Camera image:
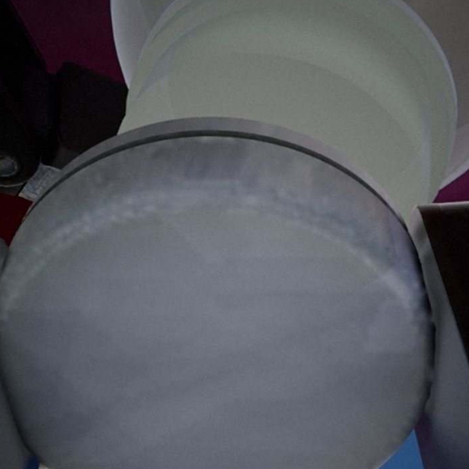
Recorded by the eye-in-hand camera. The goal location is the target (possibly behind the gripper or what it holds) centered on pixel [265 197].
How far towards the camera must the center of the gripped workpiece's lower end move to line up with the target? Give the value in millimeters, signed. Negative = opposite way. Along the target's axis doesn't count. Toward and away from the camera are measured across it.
0.5
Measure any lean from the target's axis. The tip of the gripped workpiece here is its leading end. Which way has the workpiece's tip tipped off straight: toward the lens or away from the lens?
Away from the lens, by 9°.
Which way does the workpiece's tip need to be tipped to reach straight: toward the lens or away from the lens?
Toward the lens, by 9°.
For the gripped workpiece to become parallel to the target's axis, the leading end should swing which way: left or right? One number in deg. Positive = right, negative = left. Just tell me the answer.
10
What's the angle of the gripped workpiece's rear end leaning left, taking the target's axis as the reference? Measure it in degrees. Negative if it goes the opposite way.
-10
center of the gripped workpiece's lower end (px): (214, 301)
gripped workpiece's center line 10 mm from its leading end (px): (211, 371)
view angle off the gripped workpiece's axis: 38 deg
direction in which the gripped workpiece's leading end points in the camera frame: [0.00, -0.59, 0.81]
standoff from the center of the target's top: 16.8 mm
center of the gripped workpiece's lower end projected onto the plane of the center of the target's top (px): (249, 196)
